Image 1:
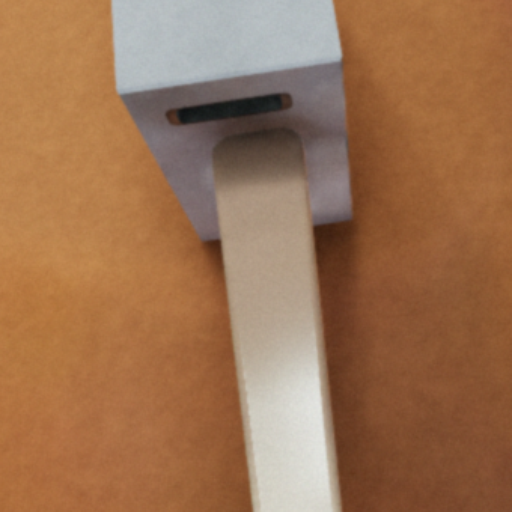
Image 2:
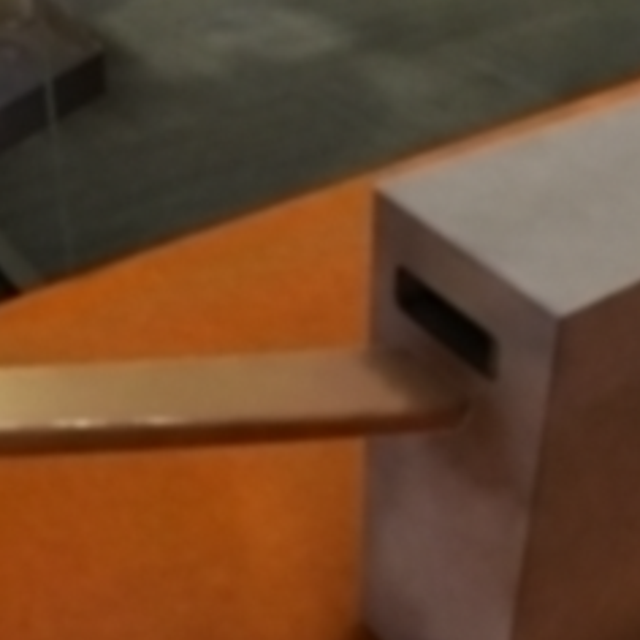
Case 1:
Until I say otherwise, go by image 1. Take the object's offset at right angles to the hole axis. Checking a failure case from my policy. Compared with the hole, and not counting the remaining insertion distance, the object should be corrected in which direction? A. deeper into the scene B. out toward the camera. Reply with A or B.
B
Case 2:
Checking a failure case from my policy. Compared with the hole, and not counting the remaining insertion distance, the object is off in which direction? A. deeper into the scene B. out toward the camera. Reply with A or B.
A
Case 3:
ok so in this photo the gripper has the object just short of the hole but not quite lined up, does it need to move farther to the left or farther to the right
farther to the left
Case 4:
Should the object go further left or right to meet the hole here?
left
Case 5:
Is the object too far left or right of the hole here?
right
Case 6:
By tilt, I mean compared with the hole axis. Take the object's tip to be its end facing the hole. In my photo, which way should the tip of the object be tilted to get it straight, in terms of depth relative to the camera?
Toward the camera
